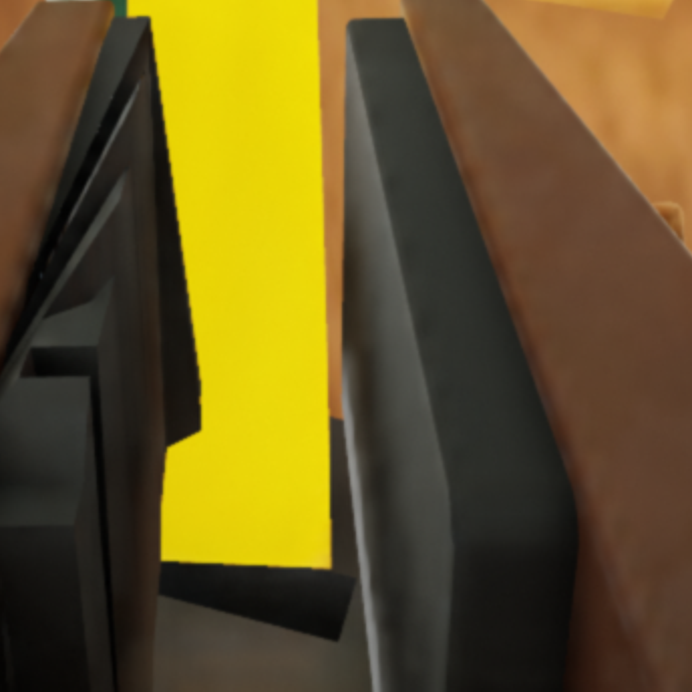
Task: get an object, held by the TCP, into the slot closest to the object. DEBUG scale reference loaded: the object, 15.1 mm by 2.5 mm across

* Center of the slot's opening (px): [234, 580]
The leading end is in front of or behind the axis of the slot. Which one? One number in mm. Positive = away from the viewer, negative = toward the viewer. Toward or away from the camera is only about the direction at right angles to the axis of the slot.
-3.4
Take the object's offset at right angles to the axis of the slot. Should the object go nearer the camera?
No
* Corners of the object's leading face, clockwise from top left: [126, 531], [329, 539], [330, 568], [122, 560]
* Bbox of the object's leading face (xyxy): [122, 531, 330, 568]
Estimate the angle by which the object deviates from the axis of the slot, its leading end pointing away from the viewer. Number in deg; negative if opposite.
0.9
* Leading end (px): [226, 549]
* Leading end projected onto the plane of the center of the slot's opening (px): [235, 618]
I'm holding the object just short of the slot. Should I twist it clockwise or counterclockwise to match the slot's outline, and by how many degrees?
Clockwise, 17.6 degrees.
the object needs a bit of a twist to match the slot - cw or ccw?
cw
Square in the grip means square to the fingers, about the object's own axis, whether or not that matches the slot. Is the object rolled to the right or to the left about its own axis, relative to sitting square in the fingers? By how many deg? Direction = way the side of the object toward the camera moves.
Left, 0.9 degrees
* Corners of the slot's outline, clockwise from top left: [142, 526], [357, 578], [338, 642], [113, 582]
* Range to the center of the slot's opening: 9.8 cm
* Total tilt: 5.0 degrees
